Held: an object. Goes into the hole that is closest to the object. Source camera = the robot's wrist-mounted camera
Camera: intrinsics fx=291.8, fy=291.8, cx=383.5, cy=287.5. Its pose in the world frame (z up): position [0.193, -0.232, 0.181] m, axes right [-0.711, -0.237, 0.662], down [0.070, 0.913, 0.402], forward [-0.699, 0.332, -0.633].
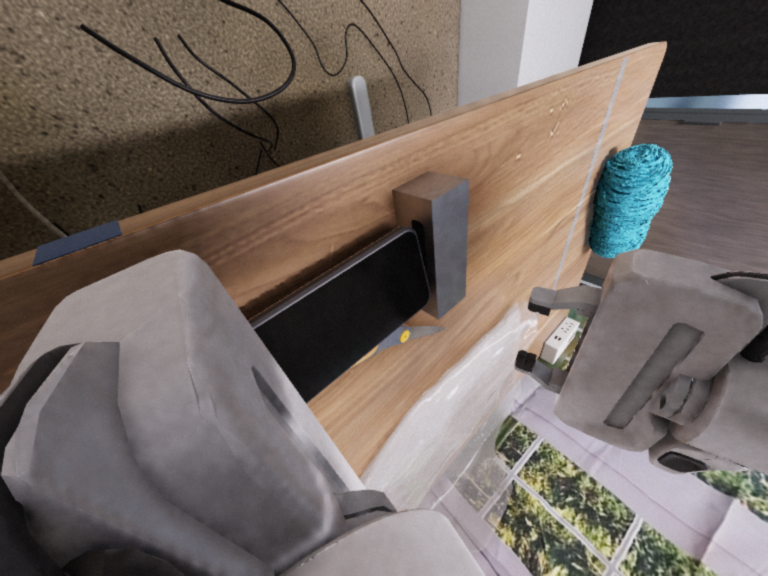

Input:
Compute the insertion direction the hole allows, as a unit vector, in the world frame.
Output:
[-0.86, -0.51, 0.00]

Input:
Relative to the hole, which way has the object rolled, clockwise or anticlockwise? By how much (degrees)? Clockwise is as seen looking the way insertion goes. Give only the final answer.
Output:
anticlockwise, 9.0°

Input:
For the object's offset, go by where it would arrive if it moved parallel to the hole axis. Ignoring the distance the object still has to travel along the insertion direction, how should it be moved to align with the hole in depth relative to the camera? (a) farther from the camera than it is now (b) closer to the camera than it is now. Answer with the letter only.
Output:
a

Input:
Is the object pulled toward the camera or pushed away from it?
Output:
pulled

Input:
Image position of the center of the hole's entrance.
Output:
(421, 263)

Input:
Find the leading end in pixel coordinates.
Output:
(421, 263)

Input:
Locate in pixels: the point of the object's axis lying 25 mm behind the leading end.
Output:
(399, 279)

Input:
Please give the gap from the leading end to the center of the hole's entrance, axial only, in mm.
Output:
1.9 mm

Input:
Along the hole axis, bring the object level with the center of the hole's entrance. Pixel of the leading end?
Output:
(423, 262)

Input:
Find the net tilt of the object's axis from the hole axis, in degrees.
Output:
1.0°
